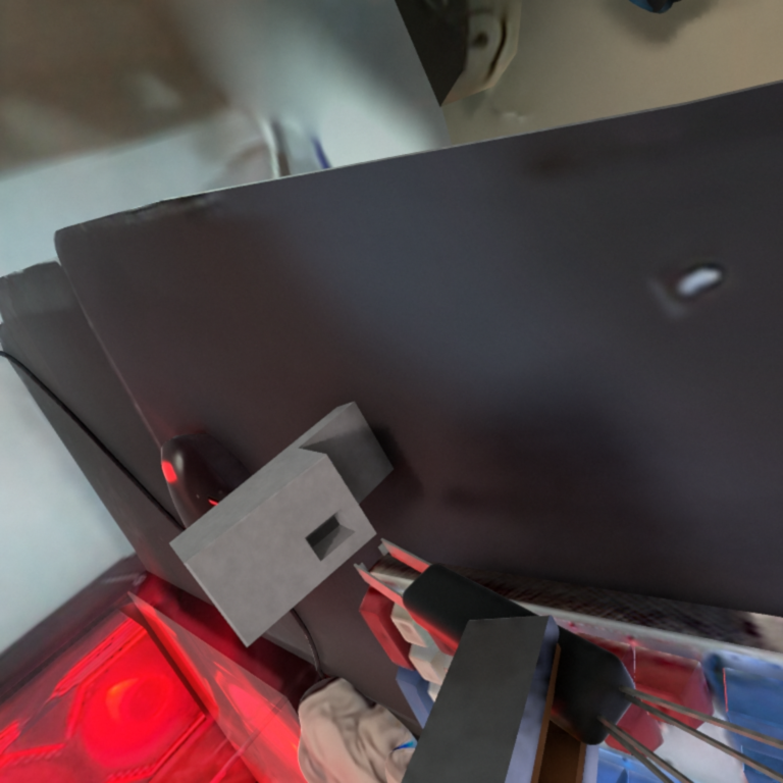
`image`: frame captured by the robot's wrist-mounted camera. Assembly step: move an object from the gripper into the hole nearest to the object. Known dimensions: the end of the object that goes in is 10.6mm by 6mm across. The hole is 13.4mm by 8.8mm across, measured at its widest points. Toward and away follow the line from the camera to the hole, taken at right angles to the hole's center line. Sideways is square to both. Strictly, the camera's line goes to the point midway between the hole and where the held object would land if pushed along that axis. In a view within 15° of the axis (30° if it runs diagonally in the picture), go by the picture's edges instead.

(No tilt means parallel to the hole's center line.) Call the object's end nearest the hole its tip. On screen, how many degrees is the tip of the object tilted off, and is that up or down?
2°, up
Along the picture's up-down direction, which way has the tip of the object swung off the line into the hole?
Upward
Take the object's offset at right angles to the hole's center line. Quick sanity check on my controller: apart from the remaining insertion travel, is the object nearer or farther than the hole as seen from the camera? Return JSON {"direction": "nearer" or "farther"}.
{"direction": "farther"}
